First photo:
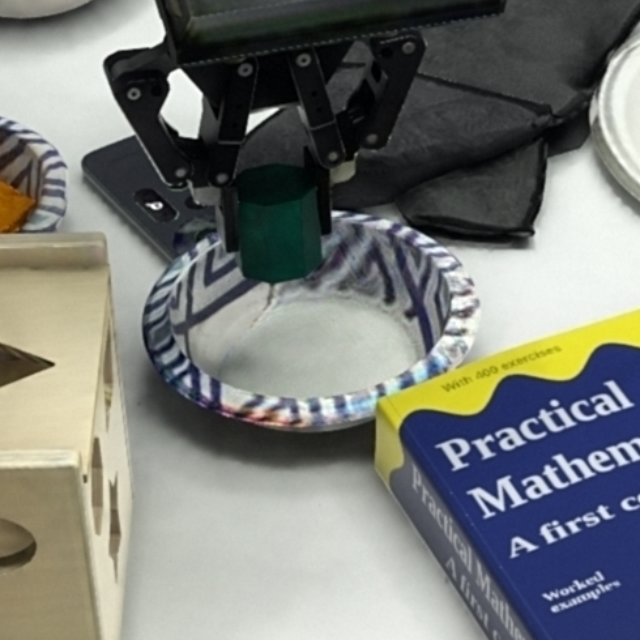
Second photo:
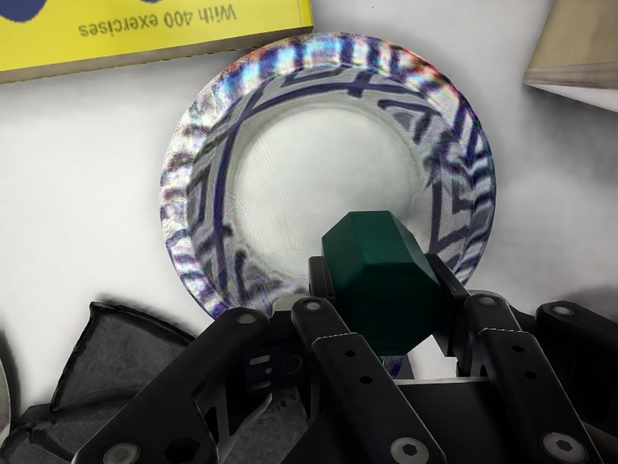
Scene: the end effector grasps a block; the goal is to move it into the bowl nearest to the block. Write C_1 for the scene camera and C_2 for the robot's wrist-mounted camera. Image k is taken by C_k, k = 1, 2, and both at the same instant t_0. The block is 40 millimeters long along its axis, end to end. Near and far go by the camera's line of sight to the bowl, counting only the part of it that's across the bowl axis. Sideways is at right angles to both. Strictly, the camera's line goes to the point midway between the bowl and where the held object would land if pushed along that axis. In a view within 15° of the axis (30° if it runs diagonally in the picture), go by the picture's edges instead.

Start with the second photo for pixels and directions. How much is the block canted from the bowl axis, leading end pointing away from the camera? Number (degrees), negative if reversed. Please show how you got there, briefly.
If it were straight, the block would be seen about 23° from end-on
It's seen about 31° from end-on
Its back end leans 31 - 23 = 8° away from the camera, so its leading end points towards the camera
Final answer: -8
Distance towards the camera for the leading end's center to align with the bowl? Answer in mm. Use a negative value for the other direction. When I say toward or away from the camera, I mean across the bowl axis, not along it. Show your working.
The second photo: leading end at (366, 252), bowl at (332, 218)
The first photo: leading end at (278, 261), bowl at (310, 306)
Let g be the gap along the axis, d the offset away from the second photo's camera, and s the offset to the right in the second photo
s ≈ 7.4 mm
In the second photo it looks 17.7 mm out along the axis: 0.3 g + 0.95 d - 0.06 s = 17.7
In the first photo it looks 20.5 mm out along the axis: 0.78 g + 0.51 d - 0.38 s = 20.5
Solving: g = 21.9 mm, d = 12.2 mm
Final answer: 12.2
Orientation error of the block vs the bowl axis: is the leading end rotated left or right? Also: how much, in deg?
4° right
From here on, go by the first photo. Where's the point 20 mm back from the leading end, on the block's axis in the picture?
(275, 223)
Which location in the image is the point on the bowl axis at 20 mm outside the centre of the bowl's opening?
(308, 271)
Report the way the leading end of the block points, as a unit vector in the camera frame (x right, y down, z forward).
[0.06, 0.86, 0.50]
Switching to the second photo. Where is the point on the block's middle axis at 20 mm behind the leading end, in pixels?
(375, 279)
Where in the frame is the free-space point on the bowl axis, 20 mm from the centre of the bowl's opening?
(337, 232)
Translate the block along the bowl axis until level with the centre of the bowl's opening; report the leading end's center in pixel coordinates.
(357, 234)
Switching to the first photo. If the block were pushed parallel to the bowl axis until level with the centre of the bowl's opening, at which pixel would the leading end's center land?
(281, 300)
